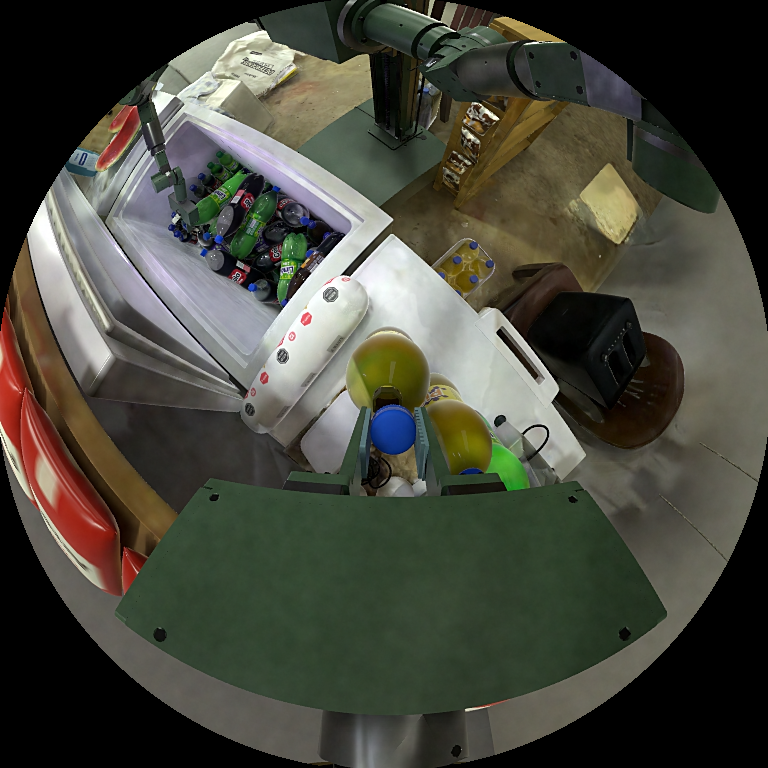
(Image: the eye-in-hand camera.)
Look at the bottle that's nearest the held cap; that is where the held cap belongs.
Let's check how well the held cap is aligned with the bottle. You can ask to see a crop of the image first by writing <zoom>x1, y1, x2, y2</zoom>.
<zoom>330, 380, 430, 480</zoom>
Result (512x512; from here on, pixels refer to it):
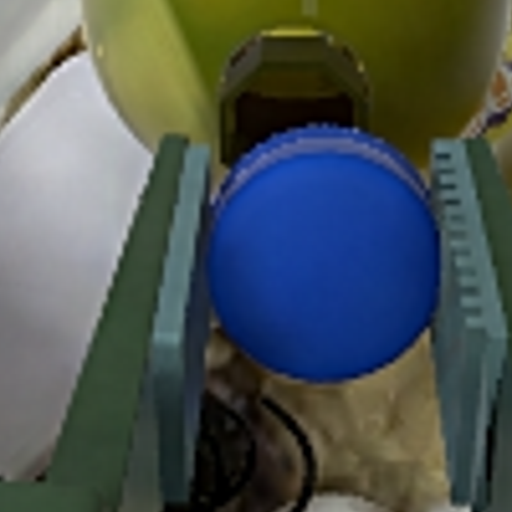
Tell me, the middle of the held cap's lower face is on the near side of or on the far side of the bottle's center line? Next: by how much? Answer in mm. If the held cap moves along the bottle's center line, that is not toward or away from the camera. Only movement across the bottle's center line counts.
far side, 2.7 mm
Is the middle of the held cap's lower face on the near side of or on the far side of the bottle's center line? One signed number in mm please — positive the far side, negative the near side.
2.7
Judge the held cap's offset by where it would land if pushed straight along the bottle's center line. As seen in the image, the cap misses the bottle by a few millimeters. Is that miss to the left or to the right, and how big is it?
To the right, 4.1 mm
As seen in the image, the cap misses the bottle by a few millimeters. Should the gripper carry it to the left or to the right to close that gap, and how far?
To the left, 4.1 mm
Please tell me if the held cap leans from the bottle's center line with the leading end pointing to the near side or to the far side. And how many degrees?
far side, 13°
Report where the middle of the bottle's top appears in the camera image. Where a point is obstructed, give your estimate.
[294, 132]
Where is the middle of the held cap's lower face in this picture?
[323, 242]
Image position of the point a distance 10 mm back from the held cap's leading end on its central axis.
[324, 257]
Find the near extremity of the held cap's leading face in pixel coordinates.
[323, 125]
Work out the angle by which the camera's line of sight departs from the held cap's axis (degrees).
12°
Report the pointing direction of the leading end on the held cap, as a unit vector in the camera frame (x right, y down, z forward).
[0.02, -0.04, 1.00]
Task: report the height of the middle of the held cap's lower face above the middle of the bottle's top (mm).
35.7 mm
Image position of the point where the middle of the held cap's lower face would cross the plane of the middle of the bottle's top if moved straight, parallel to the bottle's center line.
[320, 148]
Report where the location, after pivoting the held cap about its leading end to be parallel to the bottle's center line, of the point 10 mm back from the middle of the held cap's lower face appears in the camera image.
[324, 274]
